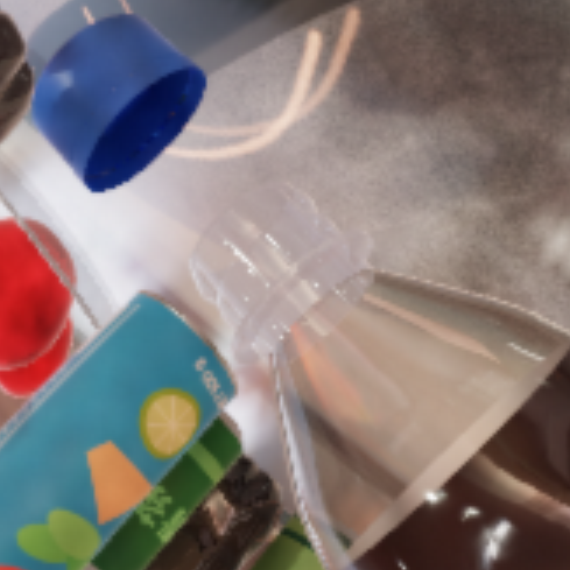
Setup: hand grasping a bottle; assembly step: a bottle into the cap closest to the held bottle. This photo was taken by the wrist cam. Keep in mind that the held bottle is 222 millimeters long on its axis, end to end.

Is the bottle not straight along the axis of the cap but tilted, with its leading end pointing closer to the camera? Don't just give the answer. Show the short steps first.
If it were straight, the bottle would be seen about 80° from end-on
It's seen about 67° from end-on
Its back end leans 80 - 67 = 13° closer to the camera, so its leading end points farther from the camera
Answer: No
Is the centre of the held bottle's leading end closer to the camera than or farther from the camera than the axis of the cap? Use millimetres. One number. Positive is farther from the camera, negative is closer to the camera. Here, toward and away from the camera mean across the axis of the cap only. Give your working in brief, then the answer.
Leading end at (242, 231), cap at (133, 117)
Gap along the axis ≈ 31.0 mm
Pushed straight in, it lands at (134, 123)
Its miss has a component of 5.3 px farther from the camera
Scale that way ≈ 1.97 px/mm
Offset = 5.3 / 1.97 = 2.7 mm
Answer: +2.7
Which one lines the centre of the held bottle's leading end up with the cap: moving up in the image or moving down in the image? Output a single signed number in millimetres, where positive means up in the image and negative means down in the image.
+0.6
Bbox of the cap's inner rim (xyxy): [74, 56, 189, 176]
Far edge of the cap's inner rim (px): (152, 137)
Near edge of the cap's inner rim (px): (110, 93)
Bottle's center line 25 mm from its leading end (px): (329, 327)
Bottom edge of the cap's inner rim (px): (79, 174)
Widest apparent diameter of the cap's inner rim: 157 px
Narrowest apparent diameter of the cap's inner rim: 59 px
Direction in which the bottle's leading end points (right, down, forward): [-0.70, -0.71, 0.10]
